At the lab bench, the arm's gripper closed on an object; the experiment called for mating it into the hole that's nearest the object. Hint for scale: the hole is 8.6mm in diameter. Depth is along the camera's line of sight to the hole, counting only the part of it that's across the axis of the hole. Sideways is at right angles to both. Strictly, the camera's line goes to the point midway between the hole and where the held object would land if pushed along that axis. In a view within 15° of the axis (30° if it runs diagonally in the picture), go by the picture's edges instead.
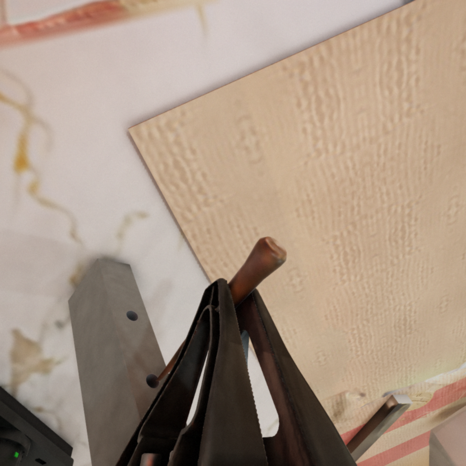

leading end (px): (158, 380)
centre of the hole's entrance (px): (152, 380)
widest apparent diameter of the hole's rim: 15 px
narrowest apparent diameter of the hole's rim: 12 px
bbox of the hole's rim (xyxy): [146, 373, 159, 388]
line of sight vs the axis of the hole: 44°
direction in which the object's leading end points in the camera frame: [-0.56, 0.72, 0.41]
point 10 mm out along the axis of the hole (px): (162, 370)
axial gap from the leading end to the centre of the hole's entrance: 3.3 mm
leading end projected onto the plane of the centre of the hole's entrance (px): (155, 384)
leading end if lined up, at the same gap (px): (155, 377)
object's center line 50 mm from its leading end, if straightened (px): (210, 324)

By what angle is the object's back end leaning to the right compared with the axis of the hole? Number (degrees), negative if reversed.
-1

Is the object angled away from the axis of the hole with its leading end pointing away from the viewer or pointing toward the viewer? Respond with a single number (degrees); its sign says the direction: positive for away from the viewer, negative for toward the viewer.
+9
